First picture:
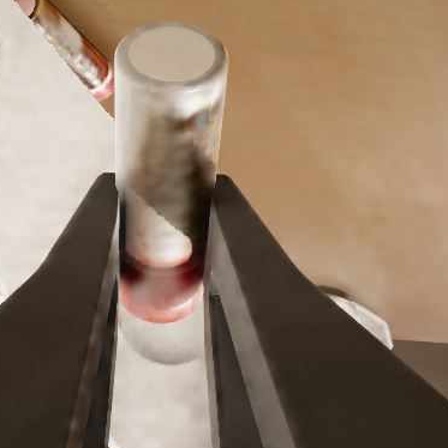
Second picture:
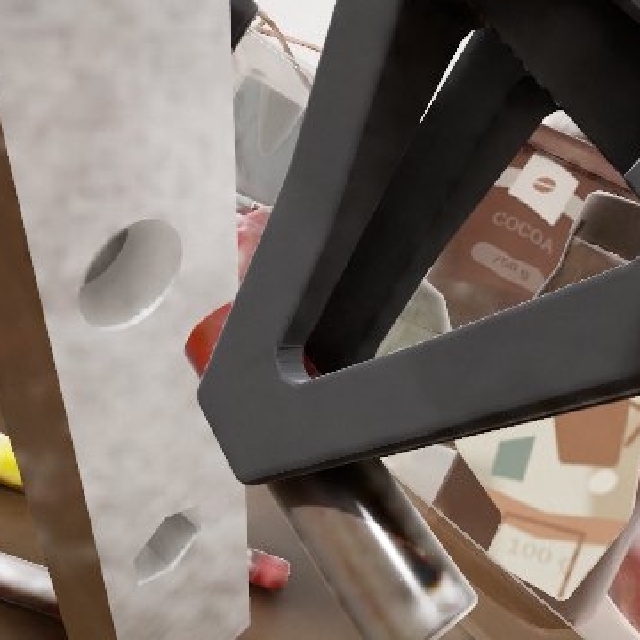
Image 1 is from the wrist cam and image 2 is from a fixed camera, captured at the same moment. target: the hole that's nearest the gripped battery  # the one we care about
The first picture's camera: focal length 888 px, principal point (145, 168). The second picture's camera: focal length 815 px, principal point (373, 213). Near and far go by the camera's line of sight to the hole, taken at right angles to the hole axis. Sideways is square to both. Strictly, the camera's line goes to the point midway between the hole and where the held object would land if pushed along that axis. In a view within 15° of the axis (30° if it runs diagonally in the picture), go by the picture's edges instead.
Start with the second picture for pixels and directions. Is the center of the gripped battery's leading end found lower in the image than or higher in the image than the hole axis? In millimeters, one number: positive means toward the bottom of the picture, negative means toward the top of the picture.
-2.1
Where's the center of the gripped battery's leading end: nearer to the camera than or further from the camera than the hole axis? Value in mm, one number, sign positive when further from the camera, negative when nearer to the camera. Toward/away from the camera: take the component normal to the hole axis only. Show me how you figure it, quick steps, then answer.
The second picture: leading end at (222, 321), hole at (133, 275)
The first picture: leading end at (159, 293), hole at (170, 312)
Let g be the gap along the axis, d the offset away from the second picture's camera, and s the offset downward in the second picture
s ≈ -2.1 mm
In the second picture it looks 14.0 mm out along the axis: 0.77 g + 0.64 d + 0.01 s = 14.0
In the first picture it looks -2.0 mm across the axis (right is positive): -0.96 d + 0.28 s = -2.0
Solving: g = 17.0 mm, d = 1.5 mm
=> 1.5
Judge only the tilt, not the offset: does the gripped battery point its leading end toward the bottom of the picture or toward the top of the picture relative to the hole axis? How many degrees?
Up, 18°
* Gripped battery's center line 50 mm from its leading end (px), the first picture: (171, 53)
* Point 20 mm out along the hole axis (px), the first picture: (172, 279)
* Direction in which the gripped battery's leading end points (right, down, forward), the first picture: [-0.02, 0.69, 0.72]
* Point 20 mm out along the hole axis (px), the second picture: (223, 340)
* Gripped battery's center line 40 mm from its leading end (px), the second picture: (383, 563)
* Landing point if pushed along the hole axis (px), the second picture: (146, 268)
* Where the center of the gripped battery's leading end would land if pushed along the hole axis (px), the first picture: (159, 320)
